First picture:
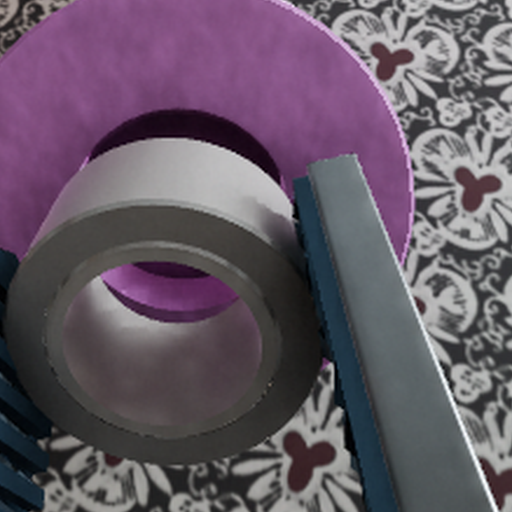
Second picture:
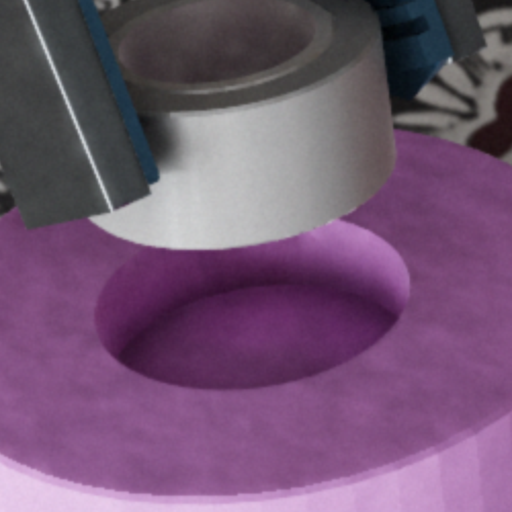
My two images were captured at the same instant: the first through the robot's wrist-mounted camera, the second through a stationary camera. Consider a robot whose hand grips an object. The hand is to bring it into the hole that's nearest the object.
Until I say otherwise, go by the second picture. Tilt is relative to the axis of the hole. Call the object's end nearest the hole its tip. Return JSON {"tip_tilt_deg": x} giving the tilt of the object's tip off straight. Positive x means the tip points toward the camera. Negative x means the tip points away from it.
{"tip_tilt_deg": 6}

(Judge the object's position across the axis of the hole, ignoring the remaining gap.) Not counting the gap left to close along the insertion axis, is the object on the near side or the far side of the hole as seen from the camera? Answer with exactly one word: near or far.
near
